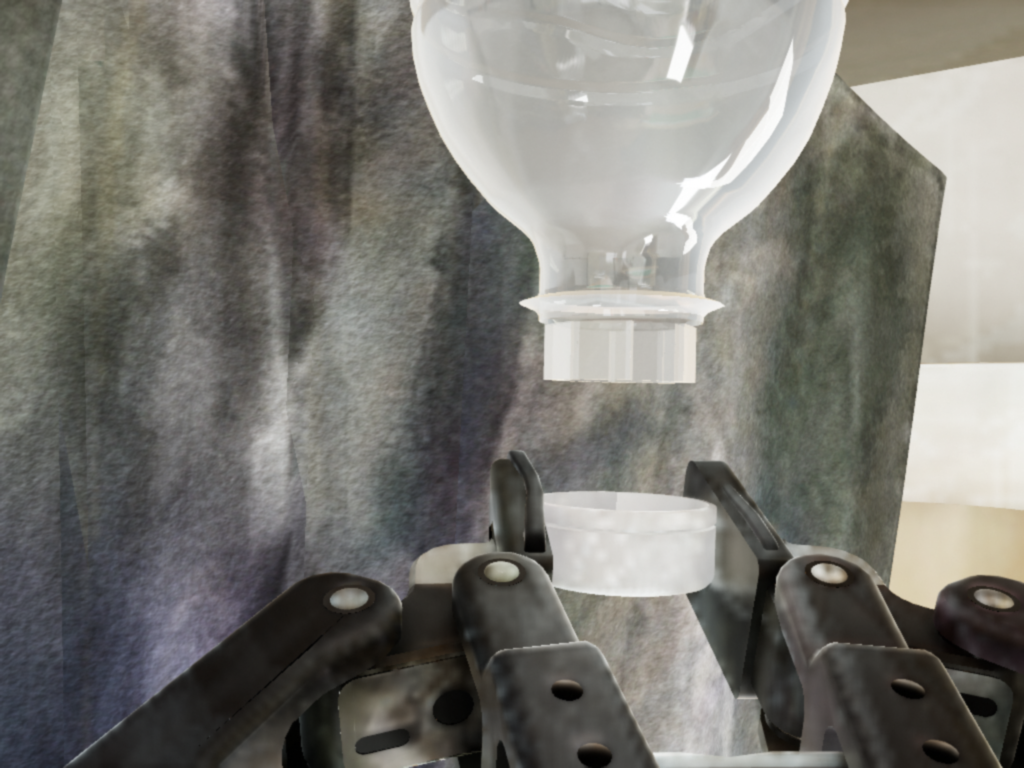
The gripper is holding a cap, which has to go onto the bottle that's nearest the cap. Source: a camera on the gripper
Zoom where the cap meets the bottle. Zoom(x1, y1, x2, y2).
zoom(460, 320, 760, 620)
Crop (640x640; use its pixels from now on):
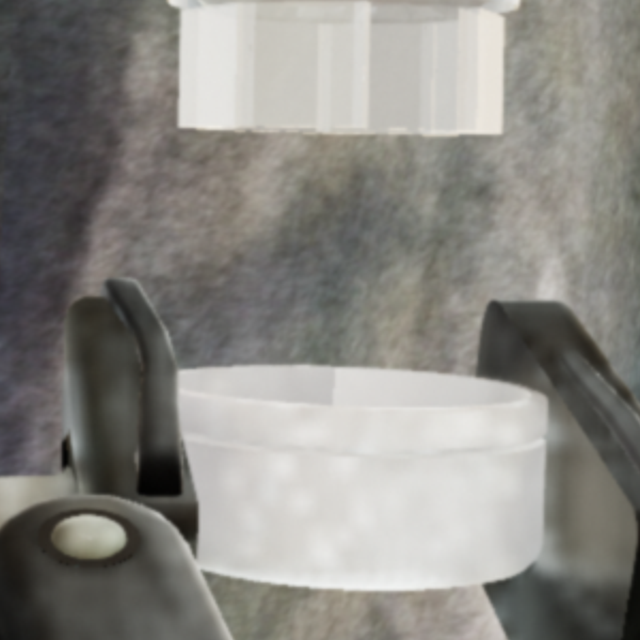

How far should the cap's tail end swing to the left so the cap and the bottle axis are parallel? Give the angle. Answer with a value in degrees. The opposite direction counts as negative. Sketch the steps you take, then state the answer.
Leading end at (345, 385)
10 mm back along its center line: (341, 524)
If it were straight, that would be at (343, 524)
The difference has a component of 1.1 px to the left
At about 13.95 px/mm, that's 1.1 / 13.95 = 0.1 mm
Its tail end leans asin(0.1 / 10) = 1° that way, so its leading end points to the right
So: -1
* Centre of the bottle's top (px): (341, 131)
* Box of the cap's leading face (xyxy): [147, 365, 547, 409]
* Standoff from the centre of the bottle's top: 18.4 mm
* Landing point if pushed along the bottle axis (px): (350, 131)
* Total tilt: 1°
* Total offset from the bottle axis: 0.7 mm
